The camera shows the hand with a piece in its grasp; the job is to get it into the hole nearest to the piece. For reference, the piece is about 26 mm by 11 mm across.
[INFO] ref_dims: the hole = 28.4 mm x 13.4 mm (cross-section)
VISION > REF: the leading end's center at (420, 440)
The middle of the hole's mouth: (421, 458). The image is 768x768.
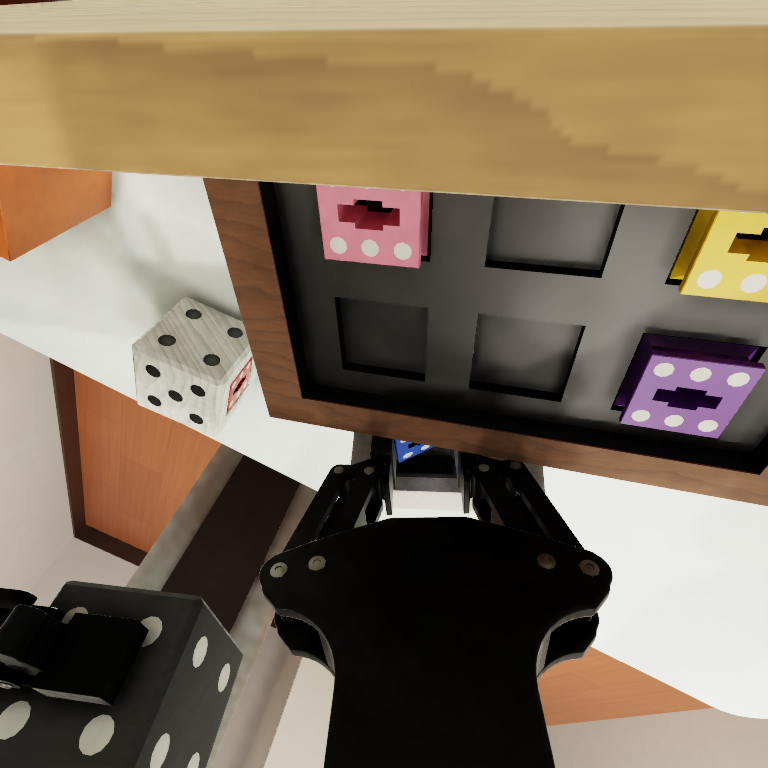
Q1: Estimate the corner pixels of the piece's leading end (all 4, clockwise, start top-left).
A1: (388, 443), (441, 418), (453, 438), (398, 463)

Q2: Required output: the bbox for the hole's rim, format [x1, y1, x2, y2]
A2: [388, 443, 454, 474]

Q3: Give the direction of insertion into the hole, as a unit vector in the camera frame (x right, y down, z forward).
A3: [0.16, 0.45, 0.88]

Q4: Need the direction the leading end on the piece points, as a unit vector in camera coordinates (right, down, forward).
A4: [0.09, 0.50, 0.86]

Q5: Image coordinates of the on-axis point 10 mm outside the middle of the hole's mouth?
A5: (419, 450)

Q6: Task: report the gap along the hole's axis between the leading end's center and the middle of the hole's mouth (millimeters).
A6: 3.5

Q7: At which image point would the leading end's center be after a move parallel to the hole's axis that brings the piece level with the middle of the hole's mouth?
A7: (421, 443)

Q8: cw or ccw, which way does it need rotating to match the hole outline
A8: cw

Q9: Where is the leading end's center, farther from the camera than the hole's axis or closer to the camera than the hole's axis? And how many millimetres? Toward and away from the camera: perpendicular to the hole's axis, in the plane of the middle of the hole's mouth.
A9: 6.4 mm farther

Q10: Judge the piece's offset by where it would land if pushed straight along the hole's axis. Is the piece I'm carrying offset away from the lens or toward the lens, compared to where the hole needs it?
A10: It's offset away from the lens.
